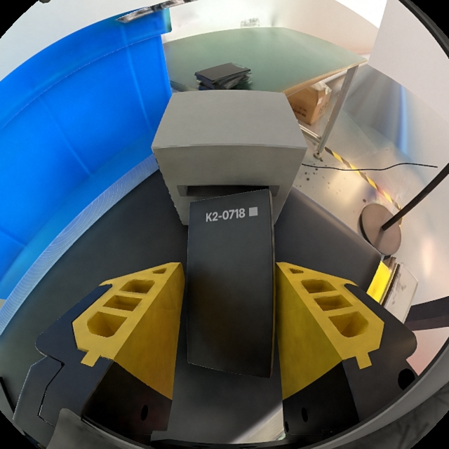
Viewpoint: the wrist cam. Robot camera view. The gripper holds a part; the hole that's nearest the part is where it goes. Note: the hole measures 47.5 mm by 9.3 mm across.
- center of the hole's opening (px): (228, 190)
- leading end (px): (228, 197)
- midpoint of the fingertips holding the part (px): (228, 271)
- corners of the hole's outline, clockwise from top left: (183, 186), (272, 186), (269, 195), (186, 195)
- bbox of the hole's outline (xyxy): [183, 186, 272, 195]
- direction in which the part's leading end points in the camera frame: [0.00, -0.97, 0.24]
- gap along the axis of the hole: 6.1 mm
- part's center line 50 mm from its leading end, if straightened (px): (228, 297)
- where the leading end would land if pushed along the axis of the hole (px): (228, 187)
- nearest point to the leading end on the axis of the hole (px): (228, 199)
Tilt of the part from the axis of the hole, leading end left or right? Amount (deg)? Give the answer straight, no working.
0°
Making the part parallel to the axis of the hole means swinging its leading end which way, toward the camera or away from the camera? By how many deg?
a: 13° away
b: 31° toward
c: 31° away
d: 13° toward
a
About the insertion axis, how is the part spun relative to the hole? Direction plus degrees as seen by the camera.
CCW 24°
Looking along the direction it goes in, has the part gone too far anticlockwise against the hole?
Yes
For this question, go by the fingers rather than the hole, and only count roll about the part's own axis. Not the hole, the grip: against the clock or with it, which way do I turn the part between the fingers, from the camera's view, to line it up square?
with
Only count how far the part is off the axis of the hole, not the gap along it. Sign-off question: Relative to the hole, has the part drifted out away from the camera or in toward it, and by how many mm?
In toward the camera, 2.6 mm
